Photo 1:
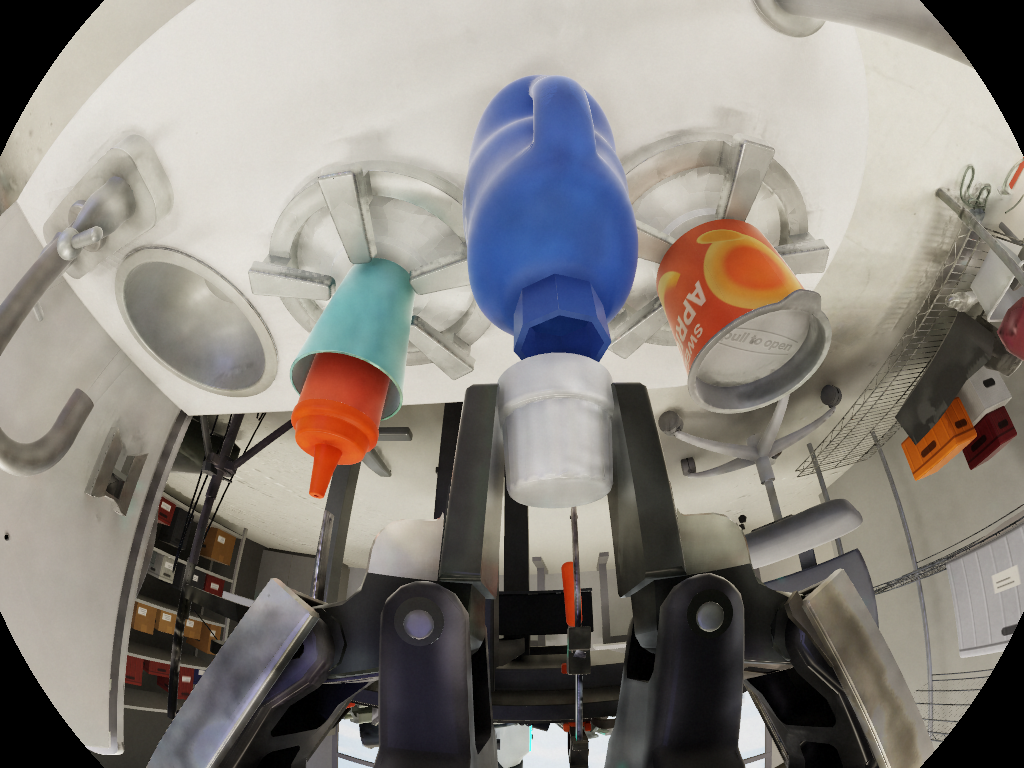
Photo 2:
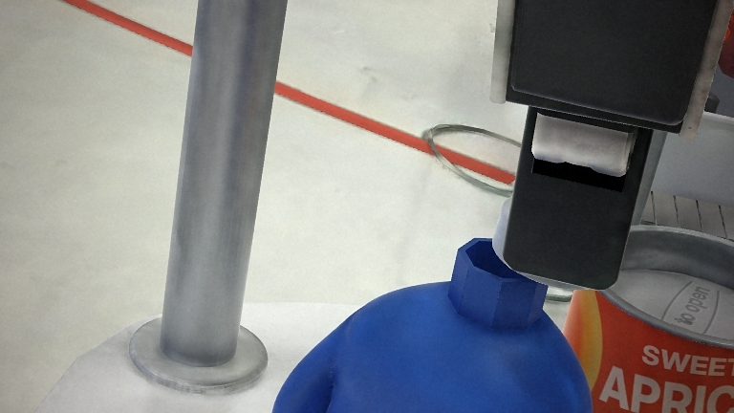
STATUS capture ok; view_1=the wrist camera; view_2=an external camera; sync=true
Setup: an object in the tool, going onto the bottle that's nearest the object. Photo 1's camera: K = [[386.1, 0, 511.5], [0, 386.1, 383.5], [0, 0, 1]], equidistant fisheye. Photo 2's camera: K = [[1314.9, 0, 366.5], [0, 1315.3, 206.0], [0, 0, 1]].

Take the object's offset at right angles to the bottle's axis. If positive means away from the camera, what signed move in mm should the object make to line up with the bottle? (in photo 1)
-8.6 mm
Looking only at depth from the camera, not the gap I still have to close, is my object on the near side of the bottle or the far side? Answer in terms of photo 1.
It's on the far side.
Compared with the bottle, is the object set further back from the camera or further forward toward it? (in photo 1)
Further back
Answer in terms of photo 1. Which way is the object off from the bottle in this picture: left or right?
left
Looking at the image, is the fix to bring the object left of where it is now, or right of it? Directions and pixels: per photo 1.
The fix is to bring it right.
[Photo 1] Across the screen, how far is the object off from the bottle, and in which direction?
2.5 mm to the left
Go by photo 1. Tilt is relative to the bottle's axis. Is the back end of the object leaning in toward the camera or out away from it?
away
